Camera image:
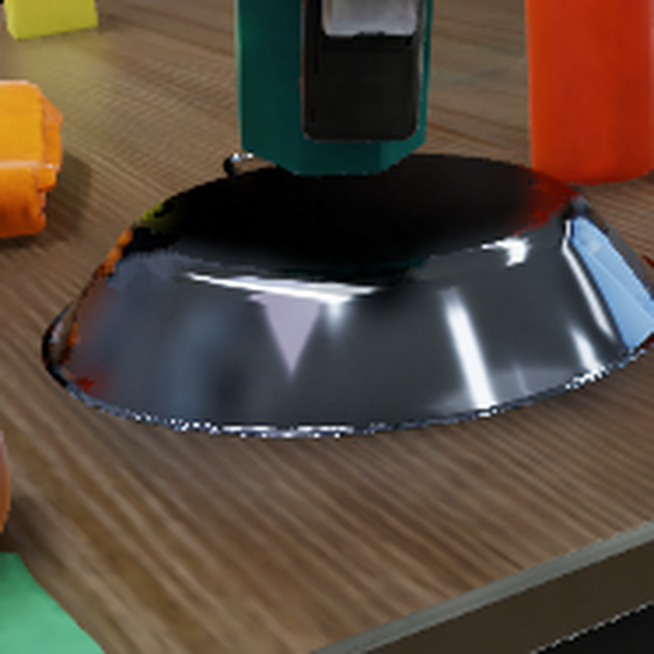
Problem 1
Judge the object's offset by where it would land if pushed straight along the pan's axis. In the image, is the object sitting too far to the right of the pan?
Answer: No
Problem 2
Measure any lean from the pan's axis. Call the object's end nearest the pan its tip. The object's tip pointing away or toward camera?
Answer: away
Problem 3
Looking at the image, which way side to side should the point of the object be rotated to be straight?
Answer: Right
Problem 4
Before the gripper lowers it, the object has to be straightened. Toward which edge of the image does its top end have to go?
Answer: Left
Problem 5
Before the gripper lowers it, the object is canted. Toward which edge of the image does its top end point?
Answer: Right
